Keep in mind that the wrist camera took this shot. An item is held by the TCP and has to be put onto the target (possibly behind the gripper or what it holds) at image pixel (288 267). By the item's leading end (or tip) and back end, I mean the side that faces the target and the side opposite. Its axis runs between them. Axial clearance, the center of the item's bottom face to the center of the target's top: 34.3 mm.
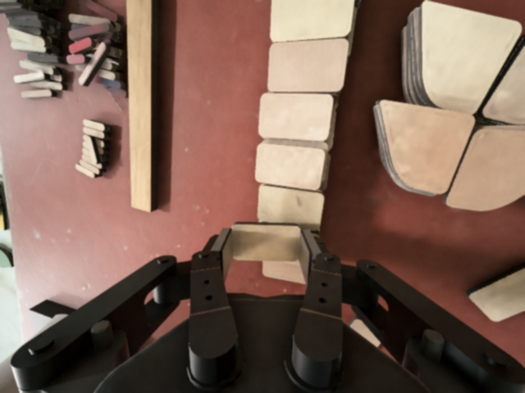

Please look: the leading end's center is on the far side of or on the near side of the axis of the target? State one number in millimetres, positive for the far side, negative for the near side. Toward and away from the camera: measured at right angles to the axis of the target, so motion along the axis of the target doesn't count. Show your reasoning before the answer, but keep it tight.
Leading end at (265,240), target at (288,267)
Gap along the axis ≈ 34.3 mm
Pushed straight on, it lands at (276,223)
Its miss has a component of 34.6 px to the near side
Scale that way ≈ 1.0 px/mm
Offset = 34.6 / 1.0 = 34.6 mm
Final answer: -34.6
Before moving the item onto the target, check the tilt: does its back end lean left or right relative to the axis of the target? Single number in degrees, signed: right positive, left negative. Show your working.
Leading end at (265,240)
10 mm back along its center line: (265,247)
If it were straight, that would be at (261,246)
The difference has a component of 4.0 px right
At about 1.48 px/mm, that's 4.0 / 1.48 = 2.7 mm
Its back end leans asin(2.7 / 10) = 16° that way, so its leading end points left
Final answer: 16
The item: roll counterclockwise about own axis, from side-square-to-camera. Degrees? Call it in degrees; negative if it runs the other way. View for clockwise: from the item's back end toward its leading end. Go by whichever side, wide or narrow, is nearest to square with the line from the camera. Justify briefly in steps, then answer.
Across its leading end, its midline runs from (232,239) to (299,241)
Square to the camera, that would run from (232,239) to (299,240)
So it's rolled about 1° clockwise
Final answer: -1
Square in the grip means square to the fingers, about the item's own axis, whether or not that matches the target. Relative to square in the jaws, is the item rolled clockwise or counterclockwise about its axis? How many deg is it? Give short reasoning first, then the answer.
Across its leading end, its midline runs from (232,239) to (299,241)
Square in the fingers, that would run from (232,239) to (299,240)
So it's rolled about 1° clockwise
Final answer: Clockwise, 1°
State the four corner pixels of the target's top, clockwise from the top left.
(262,248), (316,256), (314,286), (262,276)
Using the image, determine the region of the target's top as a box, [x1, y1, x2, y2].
[262, 248, 316, 286]
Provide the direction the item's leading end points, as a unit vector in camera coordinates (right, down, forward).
[0.02, -0.33, 0.95]
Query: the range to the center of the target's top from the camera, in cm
20.7 cm
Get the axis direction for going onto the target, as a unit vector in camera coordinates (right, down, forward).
[0.28, -0.24, 0.93]
